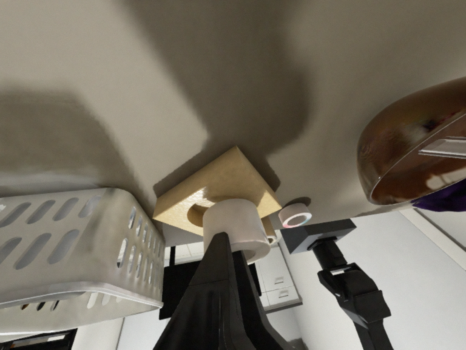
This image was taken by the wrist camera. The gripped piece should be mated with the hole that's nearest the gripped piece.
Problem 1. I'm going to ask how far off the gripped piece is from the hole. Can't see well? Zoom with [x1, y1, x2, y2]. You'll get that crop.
[140, 160, 290, 310]
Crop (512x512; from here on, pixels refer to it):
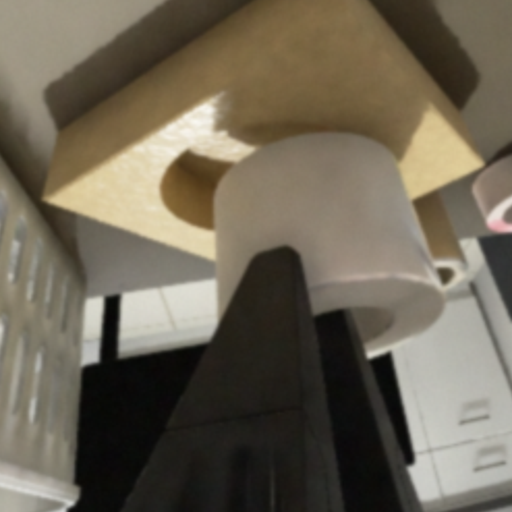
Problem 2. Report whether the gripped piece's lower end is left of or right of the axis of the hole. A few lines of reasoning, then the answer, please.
Leading end at (309, 192), hole at (266, 184)
Gap along the axis ≈ 3.4 mm
Pushed straight in, it lands at (307, 183)
Its miss has a component of 41.0 px right
Scale that way ≈ 3.12 px/mm
Offset = 41.0 / 3.12 = 13.1 mm
So: right
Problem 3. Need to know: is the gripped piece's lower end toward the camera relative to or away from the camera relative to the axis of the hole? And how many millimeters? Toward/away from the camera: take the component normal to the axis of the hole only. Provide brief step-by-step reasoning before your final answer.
Leading end at (309, 192), hole at (266, 184)
Gap along the axis ≈ 3.4 mm
Pushed straight in, it lands at (307, 183)
Its miss has a component of 6.3 px away from the camera
Scale that way ≈ 1.61 px/mm
Offset = 6.3 / 1.61 = 3.9 mm
So: away, 3.9 mm
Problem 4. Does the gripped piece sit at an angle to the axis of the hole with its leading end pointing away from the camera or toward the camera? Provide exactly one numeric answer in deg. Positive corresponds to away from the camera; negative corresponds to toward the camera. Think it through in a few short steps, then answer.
Leading end at (309, 192)
30 mm back along its center line: (327, 286)
If it were straight, that would be at (326, 288)
The difference has a component of 2.0 px toward the camera
At about 1.31 px/mm, that's 2.0 / 1.31 = 1.5 mm
Its rear end leans asin(1.5 / 30) = 3° that way, so its leading end points away from the camera
So: 3
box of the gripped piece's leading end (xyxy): [213, 132, 398, 240]
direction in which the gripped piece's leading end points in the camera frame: [-0.18, -0.66, 0.73]
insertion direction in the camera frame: [-0.18, -0.69, 0.70]
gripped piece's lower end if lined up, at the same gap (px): (267, 194)
